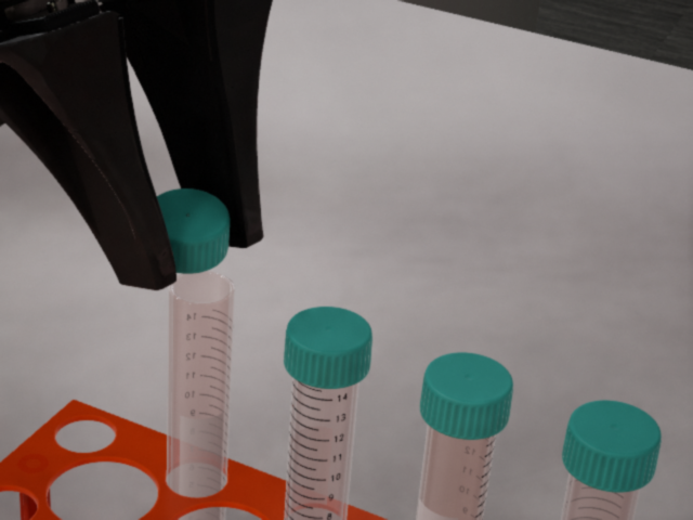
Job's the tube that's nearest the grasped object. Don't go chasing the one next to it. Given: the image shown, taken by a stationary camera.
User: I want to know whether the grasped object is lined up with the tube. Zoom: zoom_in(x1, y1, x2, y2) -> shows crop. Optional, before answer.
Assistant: zoom_in(120, 180, 280, 340)
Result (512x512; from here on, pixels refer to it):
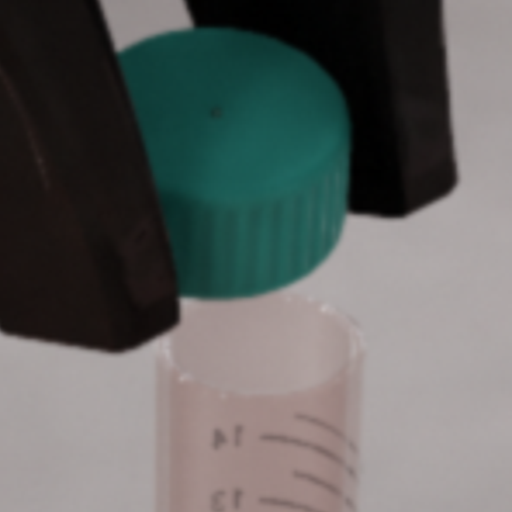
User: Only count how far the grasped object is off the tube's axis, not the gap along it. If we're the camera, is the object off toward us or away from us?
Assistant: away from us
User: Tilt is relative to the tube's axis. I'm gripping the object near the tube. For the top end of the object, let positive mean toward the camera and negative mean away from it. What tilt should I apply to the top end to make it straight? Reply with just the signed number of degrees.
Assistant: -11
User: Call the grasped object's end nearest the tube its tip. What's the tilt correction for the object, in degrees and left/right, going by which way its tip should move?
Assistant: 2° right
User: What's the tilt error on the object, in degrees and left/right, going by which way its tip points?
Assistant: 2° left
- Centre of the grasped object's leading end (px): (210,210)
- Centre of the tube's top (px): (260,343)
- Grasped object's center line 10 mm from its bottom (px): (216,115)
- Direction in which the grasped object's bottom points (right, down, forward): [-0.12, 0.73, 0.67]
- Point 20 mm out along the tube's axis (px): (266,123)
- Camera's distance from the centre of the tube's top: 38.7 cm
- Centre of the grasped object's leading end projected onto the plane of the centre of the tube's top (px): (208,291)
